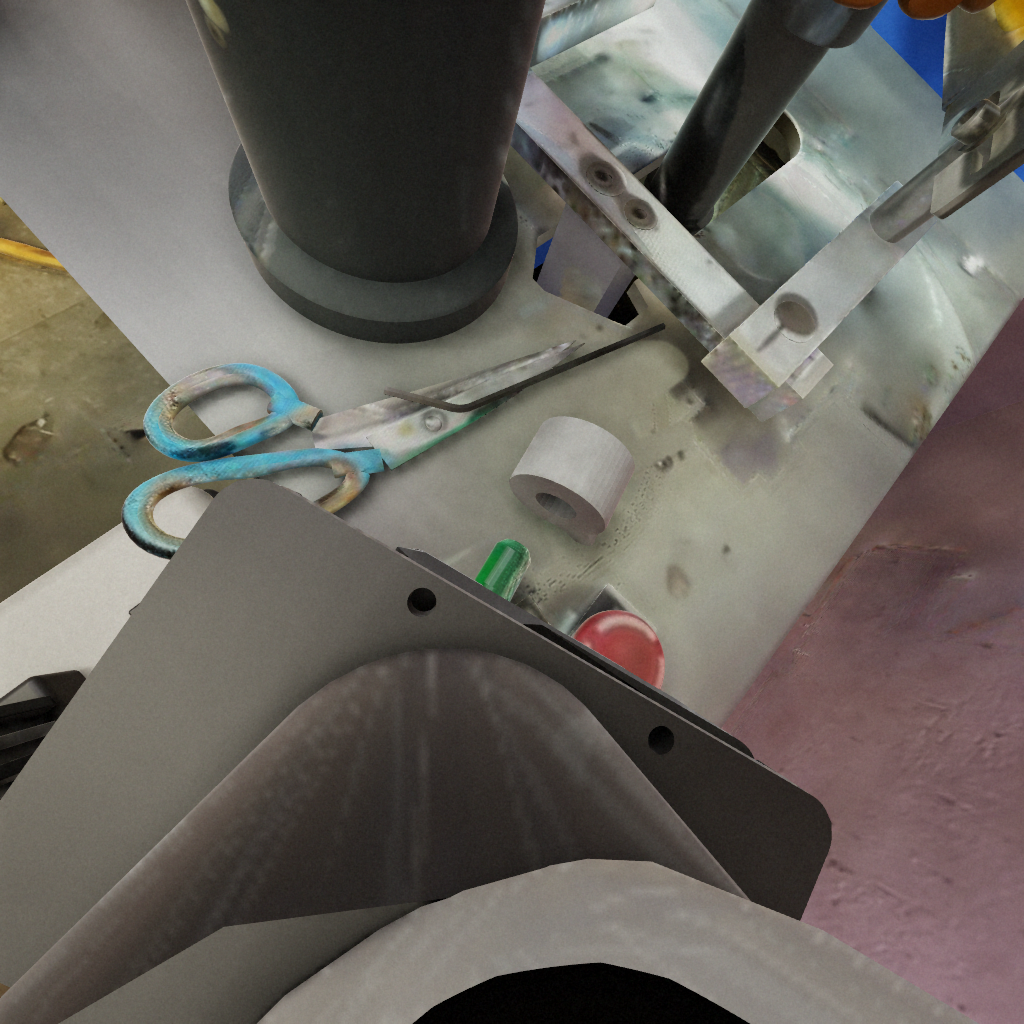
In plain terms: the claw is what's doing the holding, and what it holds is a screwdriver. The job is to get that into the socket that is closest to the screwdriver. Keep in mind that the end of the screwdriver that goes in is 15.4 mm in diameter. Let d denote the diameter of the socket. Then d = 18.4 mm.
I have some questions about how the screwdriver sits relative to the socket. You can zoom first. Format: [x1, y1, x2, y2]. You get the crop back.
[450, 430, 610, 590]
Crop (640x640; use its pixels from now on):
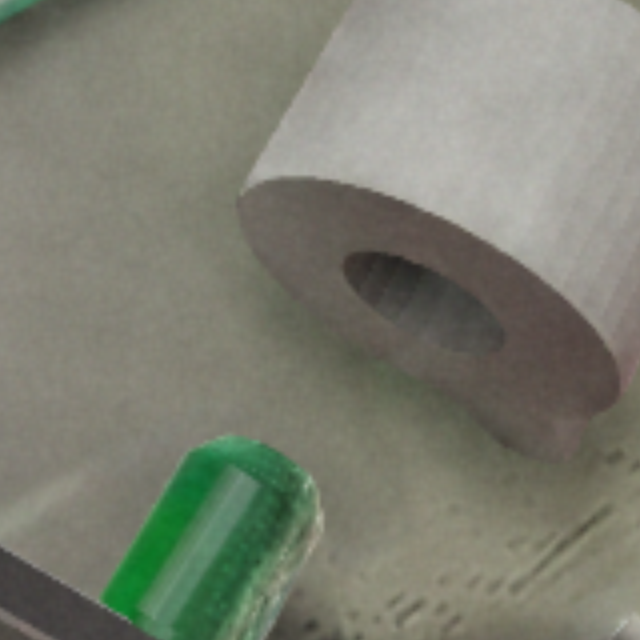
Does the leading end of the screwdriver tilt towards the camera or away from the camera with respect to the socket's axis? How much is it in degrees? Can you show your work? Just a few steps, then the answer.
Leading end at [273, 456]
10 mm back along its center line: [223, 545]
If it were straight, that would be at [223, 545]
The difference has a component of 0.1 px away from the camera
At about 2.1 px/mm, that's 0.1 / 2.1 = 0.0 mm
Its back end leans asin(0.0 / 10) = 0° that way
=> 0°
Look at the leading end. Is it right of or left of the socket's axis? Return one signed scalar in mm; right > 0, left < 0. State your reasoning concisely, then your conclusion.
Leading end at [273, 456], socket at [423, 304]
Gap along the axis ≈ 22.0 mm
Pushed straight in, it lands at [376, 270]
Its miss has a component of 57.3 px left
Scale that way ≈ 9.93 px/mm
Offset = 57.3 / 9.93 = 5.8 mm
=> -5.8
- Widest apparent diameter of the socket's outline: 182 px
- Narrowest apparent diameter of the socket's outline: 66 px
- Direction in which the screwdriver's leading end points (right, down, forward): [0.48, -0.83, 0.30]
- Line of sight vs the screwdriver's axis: 76°
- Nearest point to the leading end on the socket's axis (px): [322, 490]
